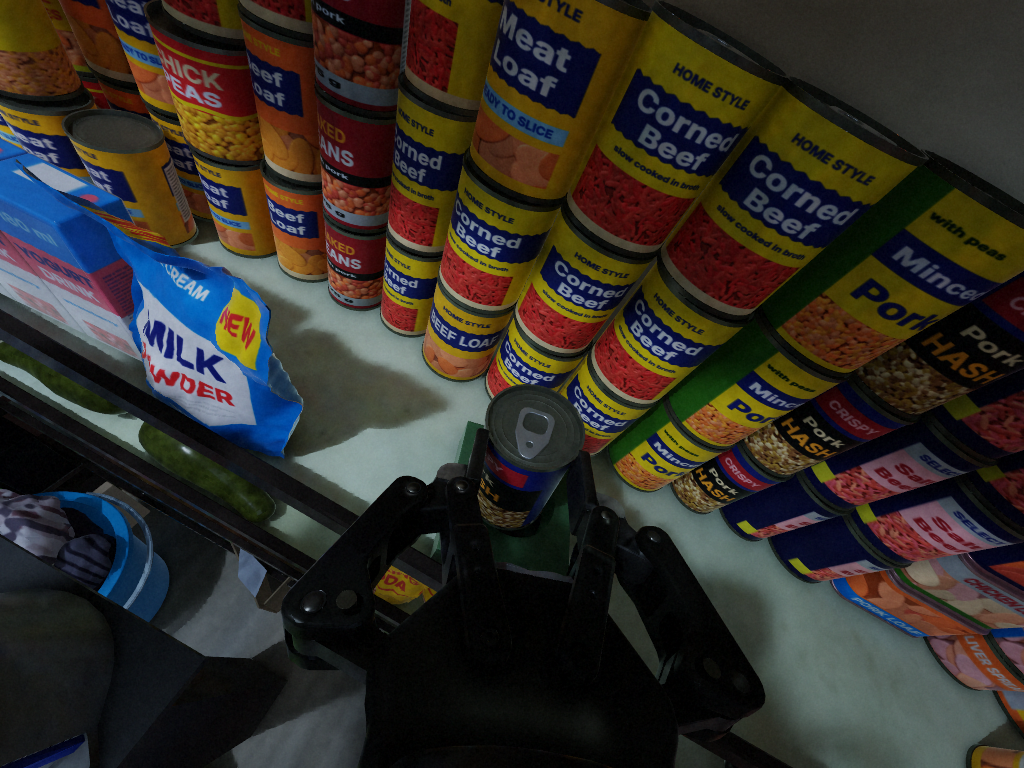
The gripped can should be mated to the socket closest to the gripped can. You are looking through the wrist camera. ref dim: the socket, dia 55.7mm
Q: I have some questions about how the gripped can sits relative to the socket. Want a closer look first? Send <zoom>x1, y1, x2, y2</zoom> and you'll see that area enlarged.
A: <zoom>420, 390, 610, 580</zoom>
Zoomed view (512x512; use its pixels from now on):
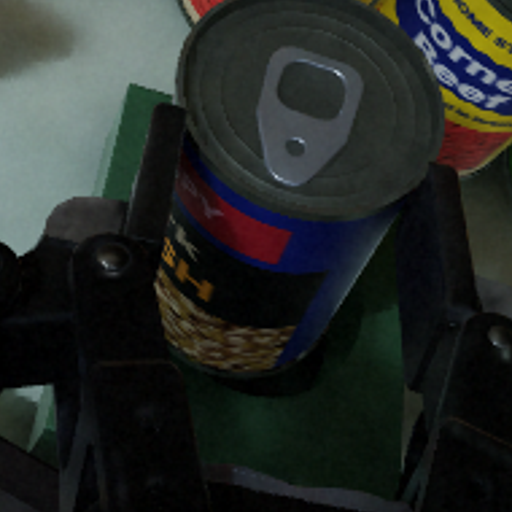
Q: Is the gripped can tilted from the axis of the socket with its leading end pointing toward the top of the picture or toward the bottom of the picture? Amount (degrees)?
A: Down, 4 degrees
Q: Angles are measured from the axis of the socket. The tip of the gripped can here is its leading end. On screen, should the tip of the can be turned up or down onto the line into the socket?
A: up
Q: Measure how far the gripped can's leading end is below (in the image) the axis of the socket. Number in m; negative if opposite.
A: -0.0003
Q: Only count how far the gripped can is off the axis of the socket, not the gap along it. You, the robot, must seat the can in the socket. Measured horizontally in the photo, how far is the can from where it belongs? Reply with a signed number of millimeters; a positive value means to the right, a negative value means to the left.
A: -8.7 mm
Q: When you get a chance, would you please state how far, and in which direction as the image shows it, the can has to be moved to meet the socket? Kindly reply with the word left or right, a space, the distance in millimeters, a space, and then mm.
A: right 8.7 mm
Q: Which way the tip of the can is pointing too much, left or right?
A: It points too much to the right.
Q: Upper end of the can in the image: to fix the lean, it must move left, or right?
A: right
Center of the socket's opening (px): (262, 284)
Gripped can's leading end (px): (236, 272)
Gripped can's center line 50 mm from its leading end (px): (277, 173)
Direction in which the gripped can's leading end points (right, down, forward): [-0.19, 0.64, 0.74]
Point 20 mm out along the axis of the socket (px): (288, 256)
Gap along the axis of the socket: 0.0052 m
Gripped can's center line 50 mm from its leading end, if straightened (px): (303, 190)
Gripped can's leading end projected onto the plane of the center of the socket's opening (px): (230, 279)
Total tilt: 8 degrees
